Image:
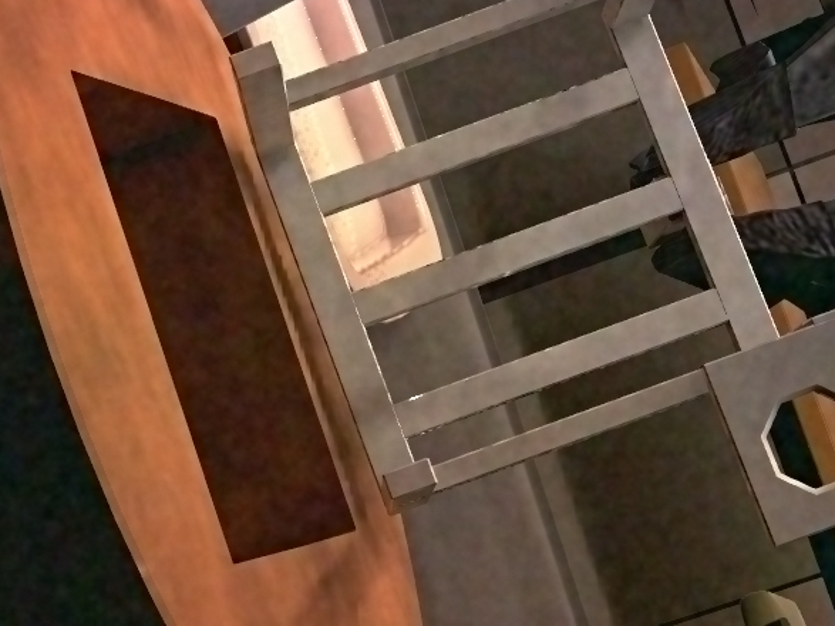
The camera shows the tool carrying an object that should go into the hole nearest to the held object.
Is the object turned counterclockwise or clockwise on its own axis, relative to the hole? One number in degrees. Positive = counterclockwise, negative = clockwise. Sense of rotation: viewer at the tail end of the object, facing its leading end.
-1
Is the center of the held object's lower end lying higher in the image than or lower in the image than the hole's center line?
lower
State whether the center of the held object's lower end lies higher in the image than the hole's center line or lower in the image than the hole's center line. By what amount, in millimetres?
lower, 2.6 mm
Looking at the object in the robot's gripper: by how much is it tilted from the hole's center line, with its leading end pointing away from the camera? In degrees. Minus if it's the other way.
-13
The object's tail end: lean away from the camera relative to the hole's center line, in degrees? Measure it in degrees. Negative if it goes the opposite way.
13
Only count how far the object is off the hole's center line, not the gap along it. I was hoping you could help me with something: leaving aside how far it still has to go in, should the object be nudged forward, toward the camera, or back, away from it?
forward
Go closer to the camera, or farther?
Closer.
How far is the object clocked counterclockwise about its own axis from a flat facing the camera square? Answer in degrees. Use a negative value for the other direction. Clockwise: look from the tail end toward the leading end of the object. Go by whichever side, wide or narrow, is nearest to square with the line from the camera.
-6
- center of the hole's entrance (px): (223, 317)
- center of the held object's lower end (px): (313, 302)
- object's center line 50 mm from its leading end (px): (614, 192)
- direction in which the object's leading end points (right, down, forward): [-0.94, 0.34, 0.00]
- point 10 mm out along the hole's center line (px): (283, 295)
